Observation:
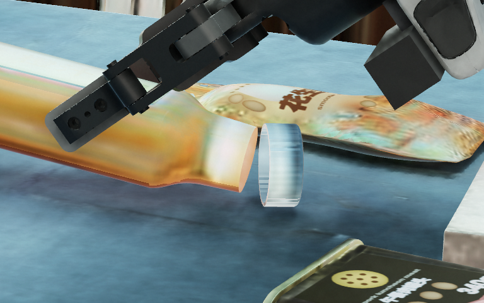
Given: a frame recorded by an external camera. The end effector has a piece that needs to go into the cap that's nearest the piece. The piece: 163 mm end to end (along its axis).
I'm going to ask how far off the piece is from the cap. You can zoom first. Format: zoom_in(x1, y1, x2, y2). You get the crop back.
zoom_in(60, 40, 280, 260)
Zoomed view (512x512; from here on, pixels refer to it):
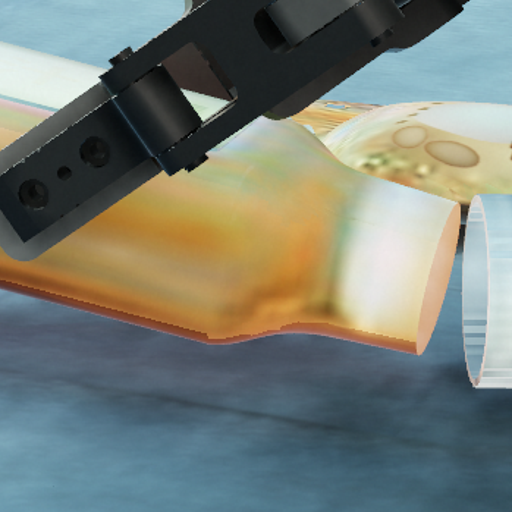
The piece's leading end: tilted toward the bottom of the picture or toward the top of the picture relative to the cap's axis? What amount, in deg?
down, 13.9°
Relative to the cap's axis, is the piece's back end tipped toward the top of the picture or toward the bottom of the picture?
up
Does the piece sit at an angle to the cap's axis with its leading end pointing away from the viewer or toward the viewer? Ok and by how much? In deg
toward, 15.5°
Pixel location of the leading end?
[438, 279]
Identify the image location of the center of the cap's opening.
[475, 290]
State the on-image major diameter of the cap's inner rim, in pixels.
178 px
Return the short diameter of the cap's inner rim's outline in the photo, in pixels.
26 px
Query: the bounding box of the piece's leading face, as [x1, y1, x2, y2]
[416, 202, 460, 355]
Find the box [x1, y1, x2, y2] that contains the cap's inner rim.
[462, 201, 488, 379]
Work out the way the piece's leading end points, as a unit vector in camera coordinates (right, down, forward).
[0.96, 0.25, -0.14]
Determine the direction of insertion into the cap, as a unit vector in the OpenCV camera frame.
[0.99, 0.01, 0.13]
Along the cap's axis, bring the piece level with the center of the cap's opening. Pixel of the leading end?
[474, 279]
